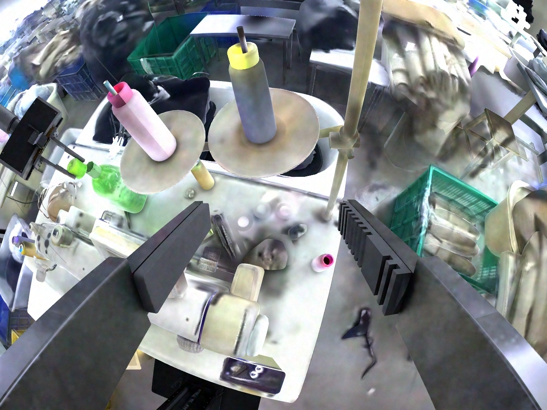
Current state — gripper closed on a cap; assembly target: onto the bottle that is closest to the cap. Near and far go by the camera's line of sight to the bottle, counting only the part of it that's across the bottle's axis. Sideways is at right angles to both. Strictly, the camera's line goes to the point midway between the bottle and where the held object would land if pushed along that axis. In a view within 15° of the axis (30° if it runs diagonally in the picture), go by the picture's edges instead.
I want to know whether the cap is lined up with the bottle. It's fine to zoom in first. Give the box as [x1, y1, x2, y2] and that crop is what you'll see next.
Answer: [20, 130, 120, 230]
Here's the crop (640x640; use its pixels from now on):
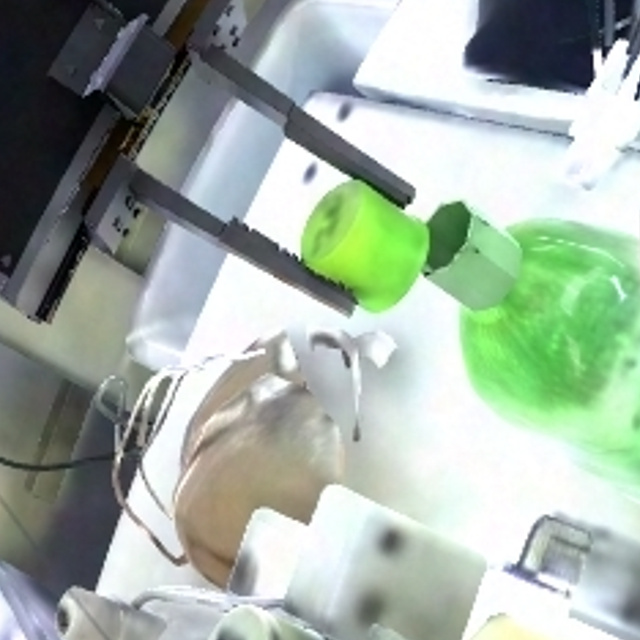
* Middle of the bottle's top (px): (443, 236)
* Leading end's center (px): (393, 265)
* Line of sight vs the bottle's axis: 53°
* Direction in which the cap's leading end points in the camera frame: [0.03, 0.39, 0.92]
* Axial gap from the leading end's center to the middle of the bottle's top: 3.9 mm
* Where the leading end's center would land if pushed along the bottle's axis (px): (400, 270)
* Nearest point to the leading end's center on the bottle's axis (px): (436, 231)
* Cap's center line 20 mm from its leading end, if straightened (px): (357, 240)
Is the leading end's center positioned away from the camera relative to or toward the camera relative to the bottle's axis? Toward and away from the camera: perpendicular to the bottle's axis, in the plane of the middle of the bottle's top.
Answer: Away
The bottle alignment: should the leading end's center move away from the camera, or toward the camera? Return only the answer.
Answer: Toward
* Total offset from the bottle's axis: 21.7 mm
